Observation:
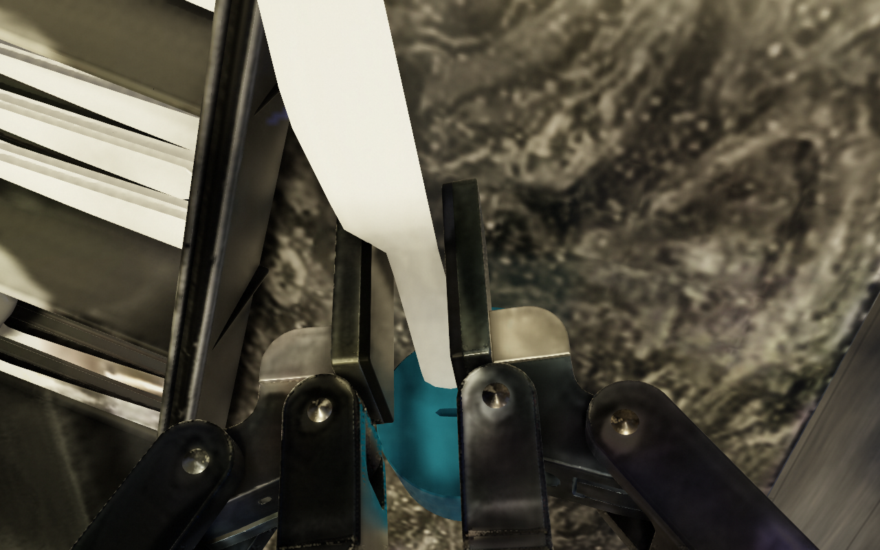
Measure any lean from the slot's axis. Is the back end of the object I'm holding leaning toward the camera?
Yes.

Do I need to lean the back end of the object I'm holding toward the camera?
No.

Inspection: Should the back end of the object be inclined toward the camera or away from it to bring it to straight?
The back end should be inclined 5° away from the camera.
